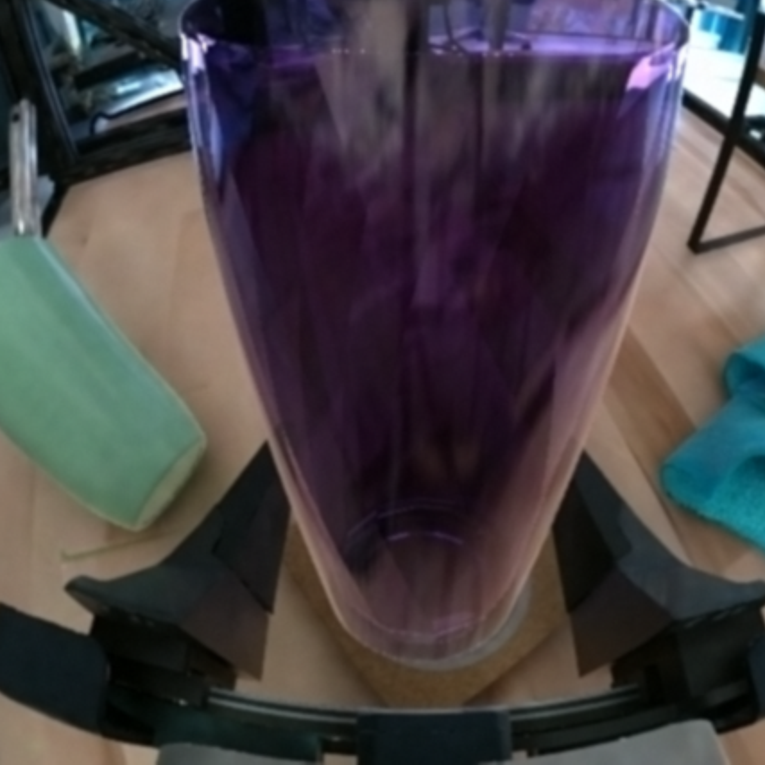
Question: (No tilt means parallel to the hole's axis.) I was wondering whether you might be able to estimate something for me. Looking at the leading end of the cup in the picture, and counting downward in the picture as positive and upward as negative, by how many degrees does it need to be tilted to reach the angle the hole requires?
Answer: -25°
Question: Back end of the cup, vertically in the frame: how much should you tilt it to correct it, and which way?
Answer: 25°, down
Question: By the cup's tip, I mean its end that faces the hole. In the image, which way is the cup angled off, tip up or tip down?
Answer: Tip down
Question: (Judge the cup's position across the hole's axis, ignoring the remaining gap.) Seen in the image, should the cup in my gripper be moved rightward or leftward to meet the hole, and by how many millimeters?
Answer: Rightward, 5.5 mm
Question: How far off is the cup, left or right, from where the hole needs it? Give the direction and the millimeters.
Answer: 5.5 mm left
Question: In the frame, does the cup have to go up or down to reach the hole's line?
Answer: It has to go up in the frame.
